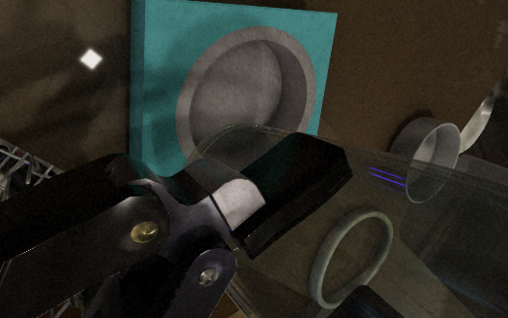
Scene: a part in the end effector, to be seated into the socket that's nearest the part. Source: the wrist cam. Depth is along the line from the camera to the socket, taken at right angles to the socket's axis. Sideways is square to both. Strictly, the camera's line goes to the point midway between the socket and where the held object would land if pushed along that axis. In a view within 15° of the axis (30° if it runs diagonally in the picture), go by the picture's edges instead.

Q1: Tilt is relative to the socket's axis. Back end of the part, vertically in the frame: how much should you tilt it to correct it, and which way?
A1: 11°, down
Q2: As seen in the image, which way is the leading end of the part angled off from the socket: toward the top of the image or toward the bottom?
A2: bottom
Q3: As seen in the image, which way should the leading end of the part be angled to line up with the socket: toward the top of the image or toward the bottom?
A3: top
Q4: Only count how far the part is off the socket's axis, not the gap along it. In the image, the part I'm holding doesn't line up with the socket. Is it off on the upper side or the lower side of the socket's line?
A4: lower
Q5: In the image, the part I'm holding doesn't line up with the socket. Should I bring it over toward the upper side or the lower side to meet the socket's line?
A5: upper
